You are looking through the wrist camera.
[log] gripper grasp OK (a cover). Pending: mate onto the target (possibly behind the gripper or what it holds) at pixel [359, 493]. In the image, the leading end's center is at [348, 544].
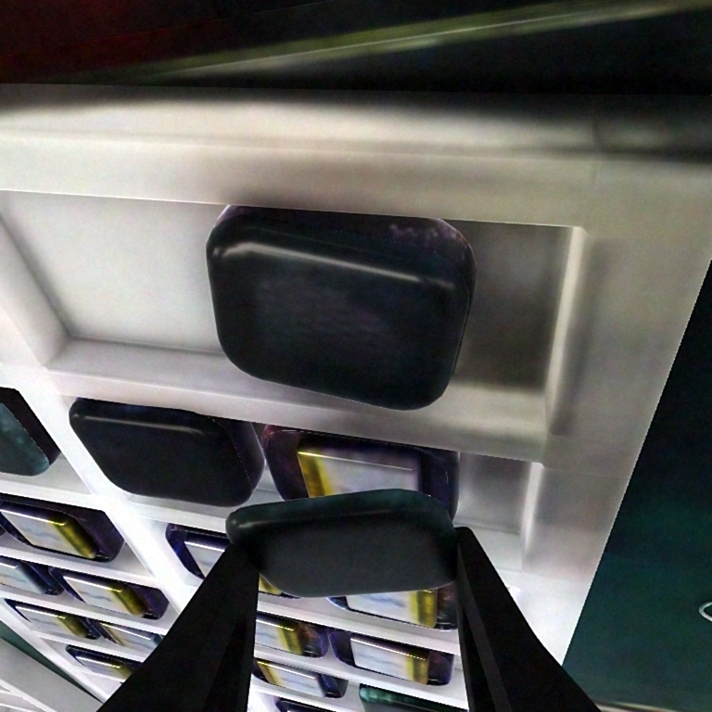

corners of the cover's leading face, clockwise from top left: [207, 509], [436, 481], [474, 575], [283, 590]
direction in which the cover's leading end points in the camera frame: [0.06, -0.71, 0.70]
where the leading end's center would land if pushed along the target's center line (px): [367, 475]
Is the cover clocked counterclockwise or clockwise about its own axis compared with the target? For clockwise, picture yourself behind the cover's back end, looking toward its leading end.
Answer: counterclockwise
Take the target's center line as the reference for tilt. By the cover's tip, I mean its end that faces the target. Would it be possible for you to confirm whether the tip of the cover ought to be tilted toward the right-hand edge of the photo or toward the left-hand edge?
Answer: It ought to be tilted toward the right-hand edge.
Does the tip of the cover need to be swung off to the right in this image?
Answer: Yes.
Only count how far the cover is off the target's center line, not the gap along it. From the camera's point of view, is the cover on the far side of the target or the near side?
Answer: The near side
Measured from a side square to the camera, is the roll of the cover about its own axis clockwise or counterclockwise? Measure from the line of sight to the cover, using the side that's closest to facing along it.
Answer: counterclockwise
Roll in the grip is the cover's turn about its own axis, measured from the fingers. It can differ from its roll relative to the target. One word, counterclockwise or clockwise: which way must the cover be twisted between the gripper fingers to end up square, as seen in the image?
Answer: clockwise
